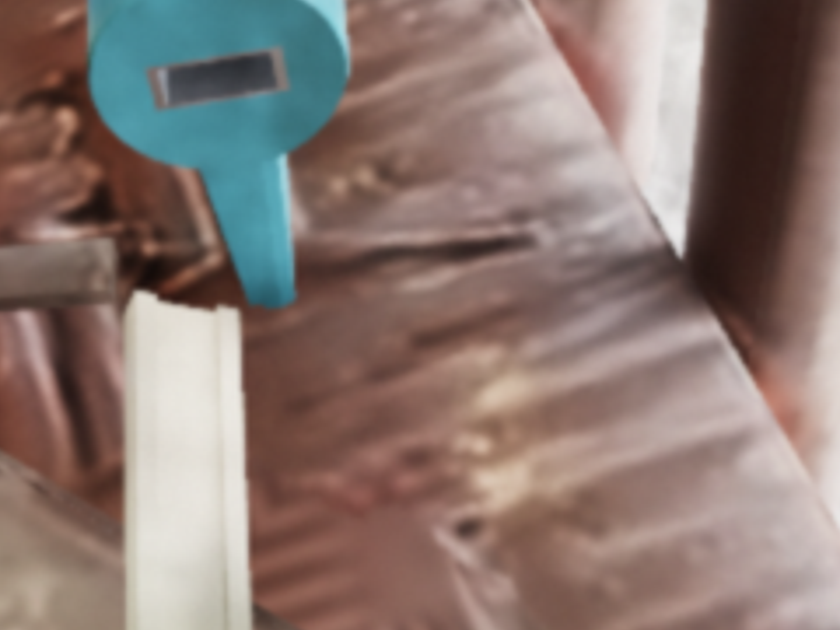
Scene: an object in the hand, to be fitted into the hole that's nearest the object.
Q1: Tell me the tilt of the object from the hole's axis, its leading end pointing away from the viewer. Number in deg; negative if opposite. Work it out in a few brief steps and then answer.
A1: If it were straight, the object would be seen about 51° from end-on
It's seen about 53° from end-on
Its rear end leans 53 - 51 = 2° away from the viewer, so its leading end points toward the viewer
Final answer: -2
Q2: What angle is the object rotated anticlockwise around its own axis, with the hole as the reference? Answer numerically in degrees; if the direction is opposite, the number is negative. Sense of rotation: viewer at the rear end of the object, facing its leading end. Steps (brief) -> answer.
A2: Across its leading end, its midline runs from (129, 301) to (232, 320)
Matched to the hole, that would run from (128, 318) to (234, 304)
So it's rolled about 29° clockwise
Final answer: -29
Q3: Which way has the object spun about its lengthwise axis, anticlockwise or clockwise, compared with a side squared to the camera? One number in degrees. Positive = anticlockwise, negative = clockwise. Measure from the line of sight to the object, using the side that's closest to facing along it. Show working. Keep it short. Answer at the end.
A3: Across its leading end, its midline runs from (129, 301) to (232, 320)
Square to the camera, that would run from (127, 312) to (235, 309)
So it's rolled about 19° clockwise
Final answer: -19
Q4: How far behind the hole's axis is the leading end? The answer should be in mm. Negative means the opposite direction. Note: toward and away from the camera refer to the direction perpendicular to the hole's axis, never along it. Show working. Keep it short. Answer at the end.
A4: Leading end at (181, 311), hole at (217, 79)
Gap along the axis ≈ 23.2 mm
Pushed straight in, it lands at (177, 83)
Its miss has a component of 3.1 px away from the viewer
Scale that way ≈ 9.29 px/mm
Offset = 3.1 / 9.29 = 0.3 mm
Final answer: 0.3
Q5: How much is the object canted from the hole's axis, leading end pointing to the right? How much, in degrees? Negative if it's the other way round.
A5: 0
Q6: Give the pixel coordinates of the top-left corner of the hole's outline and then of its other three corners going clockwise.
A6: (156, 70), (270, 51), (278, 88), (166, 105)
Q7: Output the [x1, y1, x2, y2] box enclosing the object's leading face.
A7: [124, 290, 238, 331]
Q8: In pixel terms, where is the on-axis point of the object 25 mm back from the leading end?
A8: (188, 609)
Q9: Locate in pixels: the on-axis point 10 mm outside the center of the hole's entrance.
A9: (221, 172)
